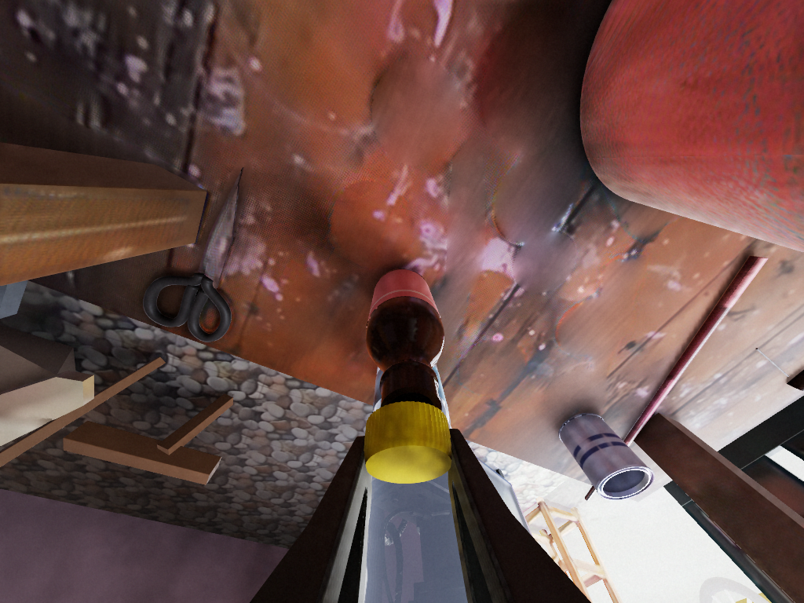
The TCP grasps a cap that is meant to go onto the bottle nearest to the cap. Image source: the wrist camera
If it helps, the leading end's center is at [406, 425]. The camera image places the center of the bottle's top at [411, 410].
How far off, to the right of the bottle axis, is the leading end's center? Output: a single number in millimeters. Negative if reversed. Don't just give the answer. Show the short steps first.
Leading end at [406, 425], bottle at [411, 410]
Gap along the axis ≈ 6.2 mm
Pushed straight on, it lands at [406, 411]
Its miss has a component of 5.1 px to the left
Scale that way ≈ 2.45 px/mm
Offset = 5.1 / 2.45 = 2.1 mm
=> -2.1

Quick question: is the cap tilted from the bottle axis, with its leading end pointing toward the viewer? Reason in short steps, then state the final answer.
Leading end at [406, 425]
10 mm back along its center line: [408, 453]
If it were straight, that would be at [408, 450]
The difference has a component of 3.5 px away from the viewer
At about 1.91 px/mm, that's 3.5 / 1.91 = 1.8 mm
Its rear end leans asin(1.8 / 10) = 10° that way, so its leading end points toward the viewer
=> yes

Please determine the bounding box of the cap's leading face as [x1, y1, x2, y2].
[366, 401, 447, 444]

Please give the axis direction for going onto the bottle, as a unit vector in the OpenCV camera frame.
[-0.03, -0.40, 0.92]

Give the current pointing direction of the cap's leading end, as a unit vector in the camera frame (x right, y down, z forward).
[-0.03, -0.56, 0.83]
